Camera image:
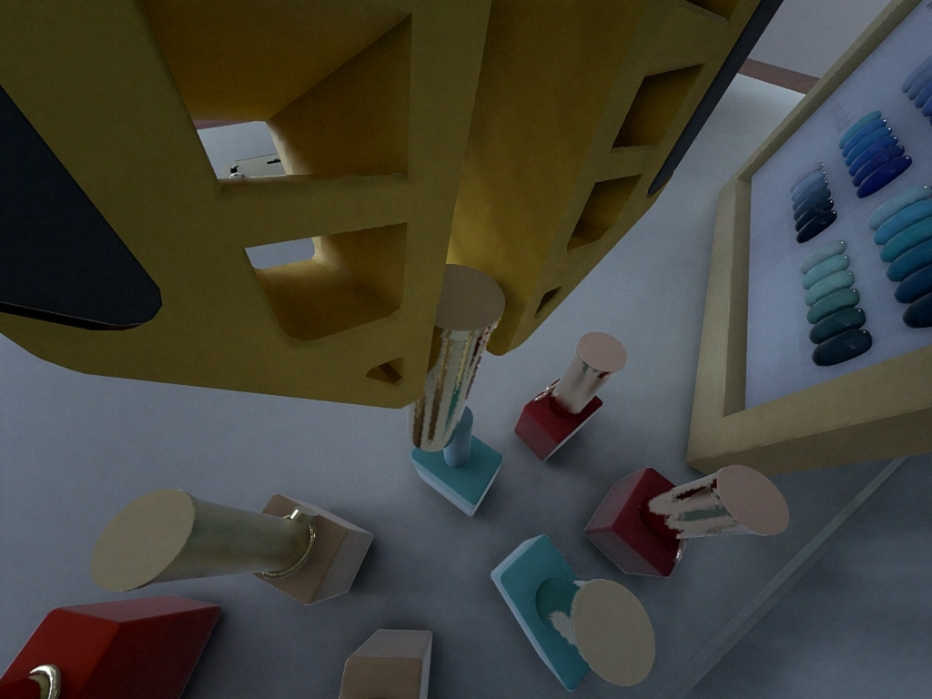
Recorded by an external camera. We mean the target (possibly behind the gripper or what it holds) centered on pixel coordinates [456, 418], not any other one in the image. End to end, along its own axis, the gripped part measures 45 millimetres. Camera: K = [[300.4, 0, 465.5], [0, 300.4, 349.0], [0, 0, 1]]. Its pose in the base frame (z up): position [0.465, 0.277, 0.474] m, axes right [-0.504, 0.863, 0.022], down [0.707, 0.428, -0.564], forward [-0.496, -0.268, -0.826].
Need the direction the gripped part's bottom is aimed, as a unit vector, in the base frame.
[0.16, -0.08, -0.98]
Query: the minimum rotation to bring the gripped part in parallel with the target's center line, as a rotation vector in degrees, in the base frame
[4, 9, 0]
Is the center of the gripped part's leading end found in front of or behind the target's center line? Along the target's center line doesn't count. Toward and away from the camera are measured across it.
In front
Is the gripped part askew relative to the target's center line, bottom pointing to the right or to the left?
Left
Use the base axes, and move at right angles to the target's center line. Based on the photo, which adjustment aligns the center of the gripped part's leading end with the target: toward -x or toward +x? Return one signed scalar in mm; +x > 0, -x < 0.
-7
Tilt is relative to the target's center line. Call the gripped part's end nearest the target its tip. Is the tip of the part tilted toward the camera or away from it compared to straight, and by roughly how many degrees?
Toward the camera, 5°
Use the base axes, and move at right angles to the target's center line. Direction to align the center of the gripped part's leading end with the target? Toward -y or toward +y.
+y
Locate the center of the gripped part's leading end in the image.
(431, 428)
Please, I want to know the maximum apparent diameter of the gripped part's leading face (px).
49 px
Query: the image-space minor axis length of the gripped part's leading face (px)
45 px
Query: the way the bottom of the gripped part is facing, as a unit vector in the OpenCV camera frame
[-0.17, 0.63, 0.75]
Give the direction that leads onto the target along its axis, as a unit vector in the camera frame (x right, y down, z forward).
[-0.02, 0.56, 0.83]
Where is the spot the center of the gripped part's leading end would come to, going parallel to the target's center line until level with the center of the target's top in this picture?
(432, 432)
